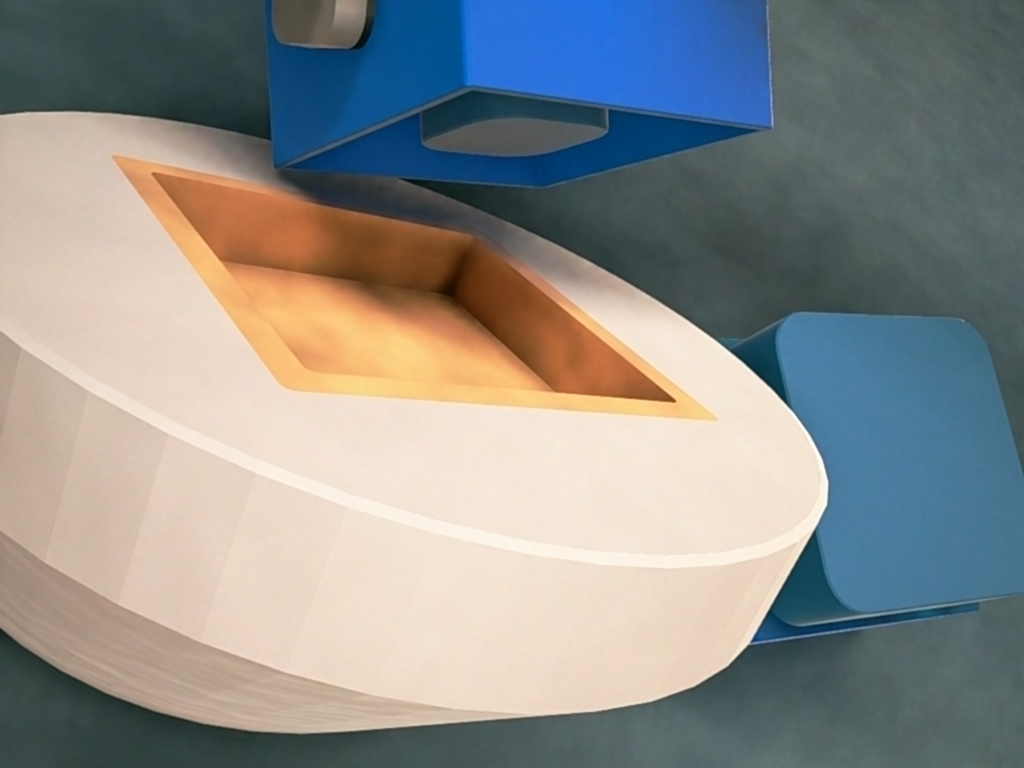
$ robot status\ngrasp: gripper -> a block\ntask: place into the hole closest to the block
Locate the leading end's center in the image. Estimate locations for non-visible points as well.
[514, 149]

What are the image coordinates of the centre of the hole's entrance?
[411, 285]

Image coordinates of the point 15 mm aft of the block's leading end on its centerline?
[510, 62]

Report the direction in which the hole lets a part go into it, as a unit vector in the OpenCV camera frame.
[-0.36, 0.86, 0.35]

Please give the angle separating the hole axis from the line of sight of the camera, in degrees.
72

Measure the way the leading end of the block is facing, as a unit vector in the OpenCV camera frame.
[0.05, 1.00, 0.02]

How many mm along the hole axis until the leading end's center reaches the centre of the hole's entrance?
20.7 mm

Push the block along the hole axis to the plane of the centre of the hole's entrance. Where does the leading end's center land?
[472, 258]

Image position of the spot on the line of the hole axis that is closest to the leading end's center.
[458, 159]

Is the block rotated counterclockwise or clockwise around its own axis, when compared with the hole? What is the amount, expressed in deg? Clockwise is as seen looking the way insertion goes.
1° clockwise

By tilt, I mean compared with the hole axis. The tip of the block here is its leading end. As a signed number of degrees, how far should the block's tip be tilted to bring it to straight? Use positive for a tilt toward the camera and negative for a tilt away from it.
-22°

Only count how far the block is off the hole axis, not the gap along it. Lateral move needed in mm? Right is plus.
-7.9 mm

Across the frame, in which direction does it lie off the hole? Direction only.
right

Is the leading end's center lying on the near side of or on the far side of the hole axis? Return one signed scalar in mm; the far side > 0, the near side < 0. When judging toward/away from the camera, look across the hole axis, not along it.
28.4

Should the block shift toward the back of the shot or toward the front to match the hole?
Toward the front

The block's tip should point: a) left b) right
a
